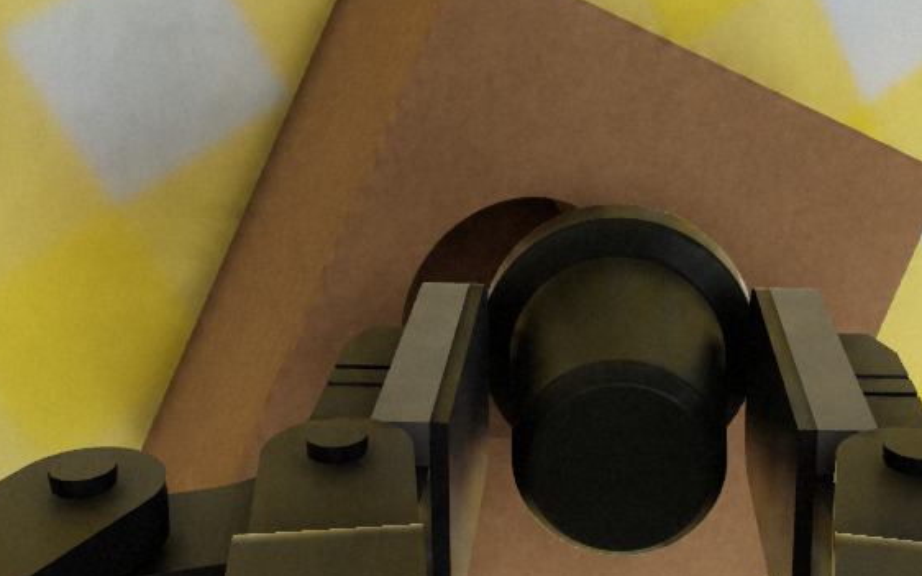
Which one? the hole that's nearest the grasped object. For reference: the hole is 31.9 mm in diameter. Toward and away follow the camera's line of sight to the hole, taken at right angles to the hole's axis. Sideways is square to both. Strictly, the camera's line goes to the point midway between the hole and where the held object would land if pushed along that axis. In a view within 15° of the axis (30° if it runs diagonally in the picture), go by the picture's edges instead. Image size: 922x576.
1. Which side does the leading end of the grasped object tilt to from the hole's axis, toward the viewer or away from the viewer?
Away

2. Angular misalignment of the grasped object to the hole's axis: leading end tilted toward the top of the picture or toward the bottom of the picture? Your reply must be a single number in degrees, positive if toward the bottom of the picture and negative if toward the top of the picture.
-19

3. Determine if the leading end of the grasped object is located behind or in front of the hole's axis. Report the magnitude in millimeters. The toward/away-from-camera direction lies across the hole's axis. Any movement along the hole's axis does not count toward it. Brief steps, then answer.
Leading end at (617,327), hole at (521,319)
Gap along the axis ≈ 18.8 mm
Pushed straight in, it lands at (551,279)
Its miss has a component of 0.0 px away from the viewer
Scale that way ≈ 6.83 px/mm
Offset = 0.0 / 6.83 = 0.0 mm
Final answer: 0.0 mm

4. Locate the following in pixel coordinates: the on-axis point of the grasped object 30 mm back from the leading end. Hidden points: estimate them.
(619,451)

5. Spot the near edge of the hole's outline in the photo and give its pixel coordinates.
(430,249)

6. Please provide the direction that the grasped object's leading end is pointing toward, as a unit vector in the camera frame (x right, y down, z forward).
[0.05, -0.25, 0.97]

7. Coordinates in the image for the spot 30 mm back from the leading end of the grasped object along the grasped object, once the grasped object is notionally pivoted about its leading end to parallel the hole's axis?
(756,428)

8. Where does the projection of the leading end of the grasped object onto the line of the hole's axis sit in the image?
(584,371)
